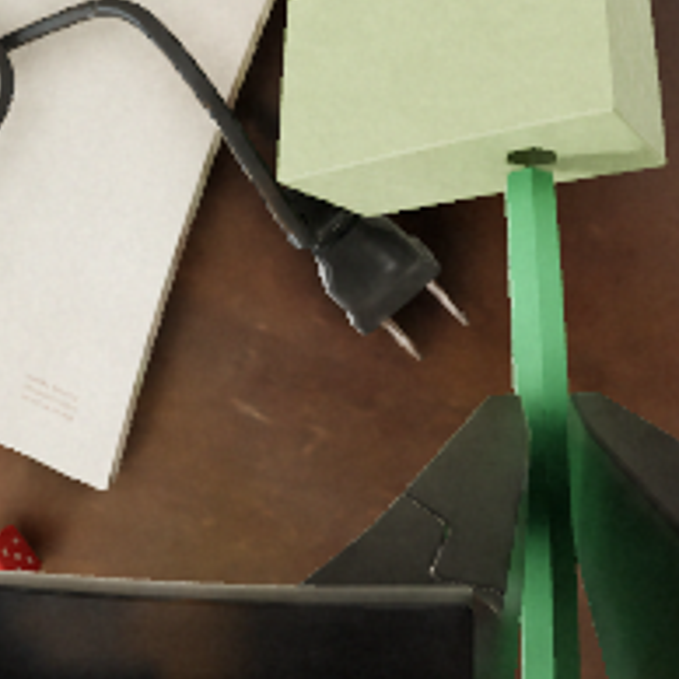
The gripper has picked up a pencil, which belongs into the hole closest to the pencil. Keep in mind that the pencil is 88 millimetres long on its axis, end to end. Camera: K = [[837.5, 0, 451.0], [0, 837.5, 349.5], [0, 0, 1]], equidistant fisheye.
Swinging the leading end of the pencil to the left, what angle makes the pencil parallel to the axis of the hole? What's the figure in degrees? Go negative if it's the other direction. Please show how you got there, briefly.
Leading end at (529, 179)
50 mm back along its center line: (546, 517)
If it were straight, that would be at (536, 521)
The difference has a component of 9.0 px to the right
At about 7.41 px/mm, that's 9.0 / 7.41 = 1.2 mm
Its tail end leans asin(1.2 / 50) = 1° that way, so its leading end points to the left
=> -1
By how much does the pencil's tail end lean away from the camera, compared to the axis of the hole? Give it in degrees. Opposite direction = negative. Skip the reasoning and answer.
-14
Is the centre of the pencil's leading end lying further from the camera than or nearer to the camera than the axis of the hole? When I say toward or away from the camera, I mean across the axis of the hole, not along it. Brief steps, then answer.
Leading end at (529, 179), hole at (532, 157)
Gap along the axis ≈ 2.4 mm
Pushed straight in, it lands at (528, 165)
Its miss has a component of 7.5 px further from the camera
Scale that way ≈ 2.28 px/mm
Offset = 7.5 / 2.28 = 3.3 mm
=> further
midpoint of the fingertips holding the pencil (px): (536, 432)
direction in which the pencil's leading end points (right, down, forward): [-0.01, -0.93, 0.36]
